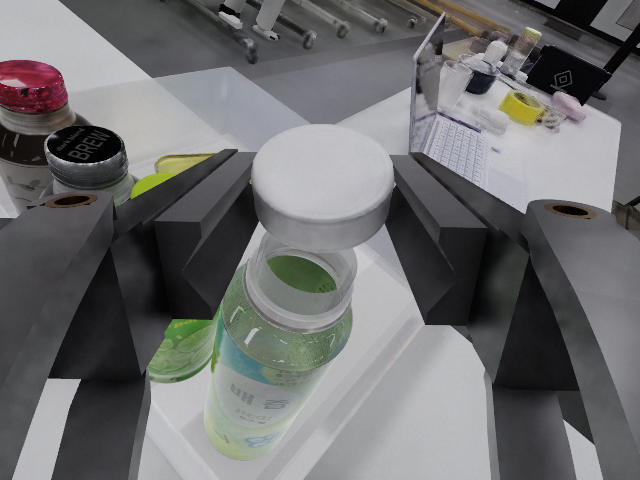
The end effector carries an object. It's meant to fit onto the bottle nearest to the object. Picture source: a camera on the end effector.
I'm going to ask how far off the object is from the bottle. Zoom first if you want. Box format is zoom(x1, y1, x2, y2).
zoom(220, 120, 440, 340)
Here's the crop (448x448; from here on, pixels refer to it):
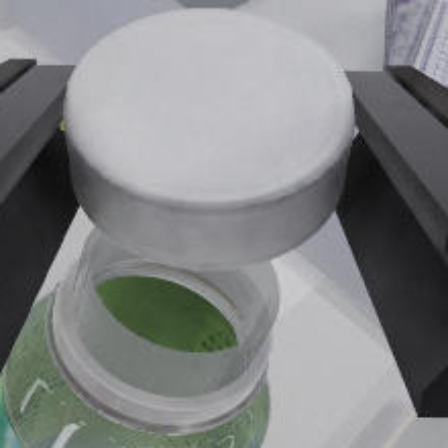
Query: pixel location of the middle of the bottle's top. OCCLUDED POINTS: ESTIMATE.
[183, 273]
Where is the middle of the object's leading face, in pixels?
[208, 159]
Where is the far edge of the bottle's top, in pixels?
[207, 207]
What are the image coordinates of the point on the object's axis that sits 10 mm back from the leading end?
[209, 109]
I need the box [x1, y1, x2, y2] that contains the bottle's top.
[80, 200, 278, 361]
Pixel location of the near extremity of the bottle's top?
[154, 353]
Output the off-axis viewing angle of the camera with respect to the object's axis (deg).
43 degrees
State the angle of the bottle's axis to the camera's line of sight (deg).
42 degrees
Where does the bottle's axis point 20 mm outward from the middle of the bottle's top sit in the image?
[216, 189]
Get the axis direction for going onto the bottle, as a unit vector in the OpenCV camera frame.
[-0.26, 0.66, 0.71]
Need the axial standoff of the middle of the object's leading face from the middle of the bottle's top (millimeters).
23.2 mm
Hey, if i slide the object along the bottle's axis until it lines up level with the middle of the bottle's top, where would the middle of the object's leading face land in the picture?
[171, 259]
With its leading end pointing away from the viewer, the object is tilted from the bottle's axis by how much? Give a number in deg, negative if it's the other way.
10
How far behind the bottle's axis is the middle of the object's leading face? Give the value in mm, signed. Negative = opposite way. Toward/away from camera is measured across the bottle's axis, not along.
2.1
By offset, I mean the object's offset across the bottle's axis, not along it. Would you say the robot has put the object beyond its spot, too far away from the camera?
Yes
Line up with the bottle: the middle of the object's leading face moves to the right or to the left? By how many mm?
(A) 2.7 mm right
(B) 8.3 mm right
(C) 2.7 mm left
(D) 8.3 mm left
A
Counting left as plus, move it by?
-2.7 mm
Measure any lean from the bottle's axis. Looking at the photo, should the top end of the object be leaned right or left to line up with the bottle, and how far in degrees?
Right, 12°
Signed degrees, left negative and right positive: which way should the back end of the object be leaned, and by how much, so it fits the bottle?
+12°
